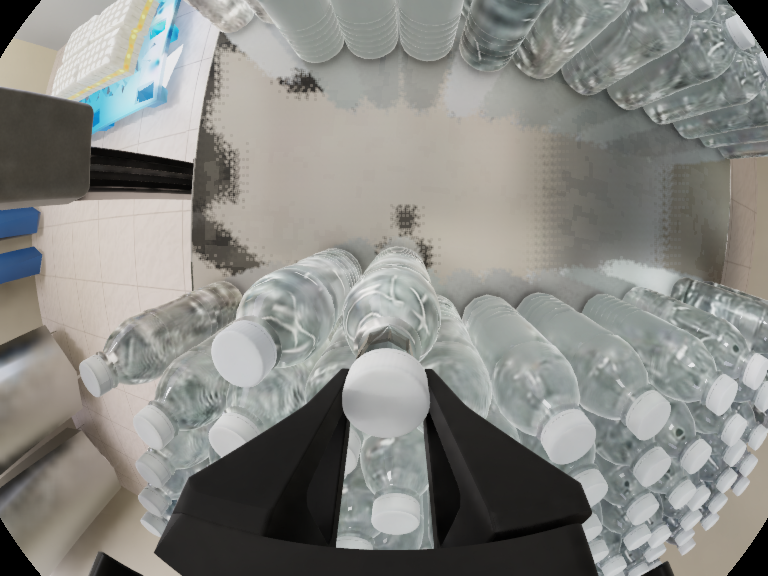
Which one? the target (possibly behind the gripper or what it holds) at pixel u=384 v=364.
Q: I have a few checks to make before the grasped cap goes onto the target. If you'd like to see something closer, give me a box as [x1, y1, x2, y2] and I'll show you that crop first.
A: [310, 290, 440, 420]
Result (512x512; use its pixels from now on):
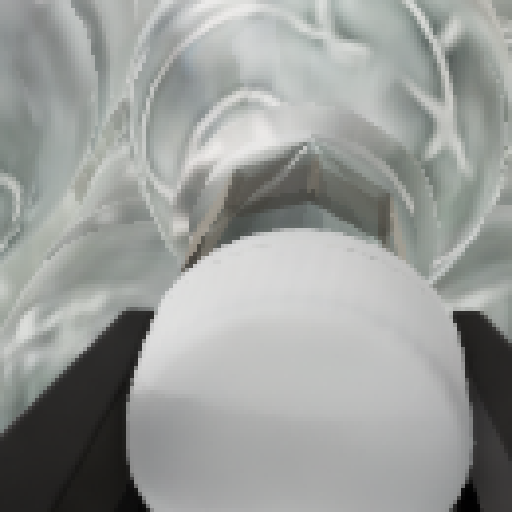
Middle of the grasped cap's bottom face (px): (303, 369)
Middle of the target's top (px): (294, 294)
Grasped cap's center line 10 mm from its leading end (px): (298, 430)
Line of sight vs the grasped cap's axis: 31°
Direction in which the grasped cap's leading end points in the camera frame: [0.05, -0.23, 0.97]
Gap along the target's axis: 13.9 mm
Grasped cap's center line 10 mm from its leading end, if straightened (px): (296, 429)
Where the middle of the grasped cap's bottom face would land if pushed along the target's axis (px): (312, 299)
